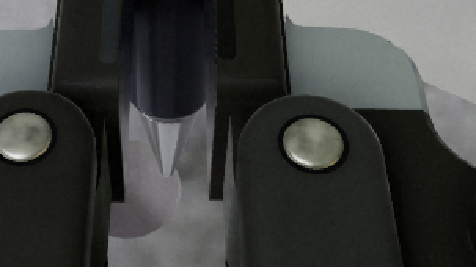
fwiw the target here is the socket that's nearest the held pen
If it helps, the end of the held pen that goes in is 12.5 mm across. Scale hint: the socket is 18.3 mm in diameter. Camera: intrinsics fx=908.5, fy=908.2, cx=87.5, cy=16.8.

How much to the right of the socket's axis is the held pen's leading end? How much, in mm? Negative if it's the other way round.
6.8
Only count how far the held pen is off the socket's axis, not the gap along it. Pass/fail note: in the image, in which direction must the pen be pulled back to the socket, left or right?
Left
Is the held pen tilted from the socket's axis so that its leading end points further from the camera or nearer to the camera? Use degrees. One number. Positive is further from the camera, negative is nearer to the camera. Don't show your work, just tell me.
-8
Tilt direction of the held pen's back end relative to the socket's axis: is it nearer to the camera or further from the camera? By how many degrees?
further, 8°
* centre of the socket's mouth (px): [126, 187]
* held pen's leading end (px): [167, 173]
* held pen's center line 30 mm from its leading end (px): [168, 42]
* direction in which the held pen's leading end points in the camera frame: [0.06, 0.73, 0.69]
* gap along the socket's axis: 4.2 mm
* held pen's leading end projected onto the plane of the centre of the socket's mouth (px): [167, 185]
